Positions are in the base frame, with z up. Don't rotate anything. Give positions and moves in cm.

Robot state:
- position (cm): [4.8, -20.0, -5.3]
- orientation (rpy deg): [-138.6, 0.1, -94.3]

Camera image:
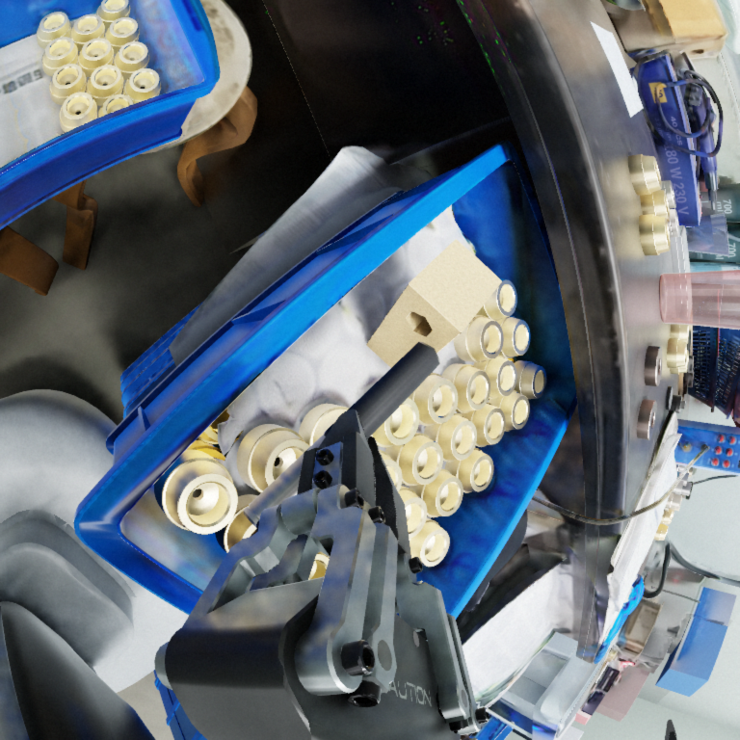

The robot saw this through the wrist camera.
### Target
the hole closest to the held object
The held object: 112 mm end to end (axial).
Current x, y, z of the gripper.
[4.8, -20.0, -5.3]
